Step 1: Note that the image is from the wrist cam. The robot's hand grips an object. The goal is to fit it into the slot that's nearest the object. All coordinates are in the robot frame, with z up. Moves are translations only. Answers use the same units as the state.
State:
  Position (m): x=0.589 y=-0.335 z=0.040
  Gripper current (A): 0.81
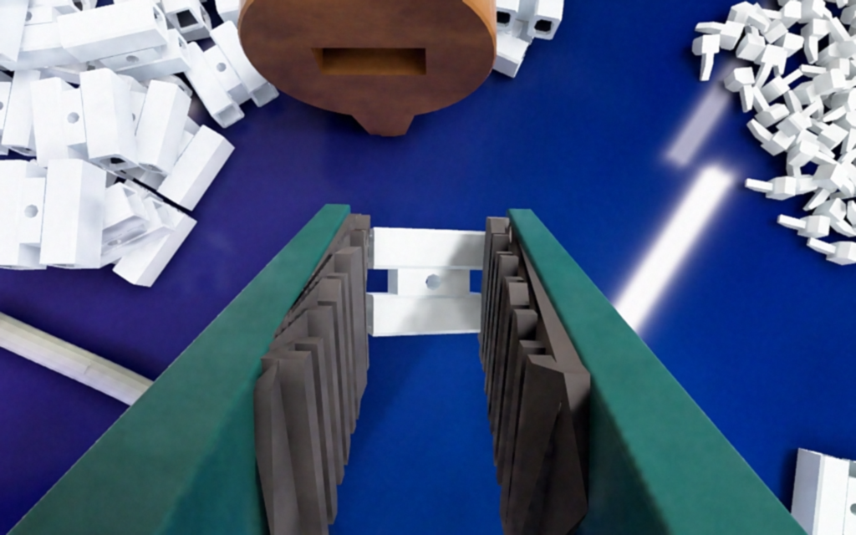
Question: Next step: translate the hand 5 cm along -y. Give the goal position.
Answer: x=0.589 y=-0.385 z=0.040
